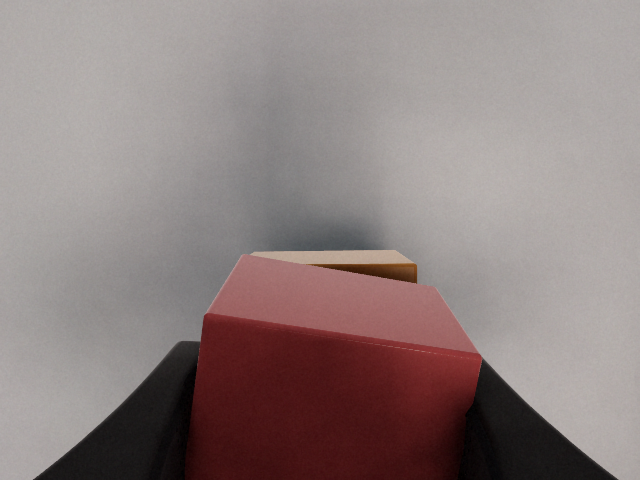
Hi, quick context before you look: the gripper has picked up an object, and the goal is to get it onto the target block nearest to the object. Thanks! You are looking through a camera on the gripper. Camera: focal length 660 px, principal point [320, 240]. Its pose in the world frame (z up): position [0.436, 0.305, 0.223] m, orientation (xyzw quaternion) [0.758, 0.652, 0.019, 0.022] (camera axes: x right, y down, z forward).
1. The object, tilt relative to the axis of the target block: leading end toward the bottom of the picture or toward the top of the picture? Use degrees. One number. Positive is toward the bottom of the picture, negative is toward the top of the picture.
-7
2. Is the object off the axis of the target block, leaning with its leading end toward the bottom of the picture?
No
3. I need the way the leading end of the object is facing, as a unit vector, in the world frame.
[-0.12, 0.03, -0.99]
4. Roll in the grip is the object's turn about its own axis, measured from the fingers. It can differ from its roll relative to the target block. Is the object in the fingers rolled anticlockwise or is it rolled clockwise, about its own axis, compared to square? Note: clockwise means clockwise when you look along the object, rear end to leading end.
Clockwise
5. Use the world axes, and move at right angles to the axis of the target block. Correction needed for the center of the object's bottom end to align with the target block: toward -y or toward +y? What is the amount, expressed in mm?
+y, 0.4 mm
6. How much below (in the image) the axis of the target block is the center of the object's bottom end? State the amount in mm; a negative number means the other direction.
-0.4
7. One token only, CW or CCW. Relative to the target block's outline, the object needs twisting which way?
CCW
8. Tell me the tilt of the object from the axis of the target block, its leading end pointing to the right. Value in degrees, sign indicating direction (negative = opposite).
0
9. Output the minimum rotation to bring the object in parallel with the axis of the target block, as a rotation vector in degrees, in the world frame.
[-2, -7, 0]
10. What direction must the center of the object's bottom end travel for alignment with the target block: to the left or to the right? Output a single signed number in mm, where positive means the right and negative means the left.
0.5
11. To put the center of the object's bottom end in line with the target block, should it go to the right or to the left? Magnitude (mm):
Right, 0.5 mm
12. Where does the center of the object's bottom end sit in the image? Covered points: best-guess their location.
[324, 362]
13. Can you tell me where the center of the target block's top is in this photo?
[326, 355]
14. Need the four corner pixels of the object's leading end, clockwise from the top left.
[240, 253], [437, 283], [402, 465], [215, 437]
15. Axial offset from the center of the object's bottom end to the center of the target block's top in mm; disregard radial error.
Unclear when looking along the axis: probably 0 to 16 mm. A side view would help.
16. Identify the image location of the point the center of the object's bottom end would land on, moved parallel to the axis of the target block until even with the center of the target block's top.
[324, 353]
